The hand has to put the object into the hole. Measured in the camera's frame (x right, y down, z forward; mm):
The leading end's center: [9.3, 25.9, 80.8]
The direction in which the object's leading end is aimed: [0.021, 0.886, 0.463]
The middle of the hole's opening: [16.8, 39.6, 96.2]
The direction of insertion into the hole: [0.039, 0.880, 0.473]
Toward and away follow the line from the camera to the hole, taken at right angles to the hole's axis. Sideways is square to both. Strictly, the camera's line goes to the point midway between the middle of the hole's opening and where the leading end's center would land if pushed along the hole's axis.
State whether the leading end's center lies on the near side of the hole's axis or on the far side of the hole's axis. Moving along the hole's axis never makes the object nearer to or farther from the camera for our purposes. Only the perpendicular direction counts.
near side

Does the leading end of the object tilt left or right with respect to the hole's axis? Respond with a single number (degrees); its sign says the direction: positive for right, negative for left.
-1

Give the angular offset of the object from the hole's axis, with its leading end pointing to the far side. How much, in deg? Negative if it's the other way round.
-1

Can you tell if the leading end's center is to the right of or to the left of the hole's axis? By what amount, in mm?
5 mm left
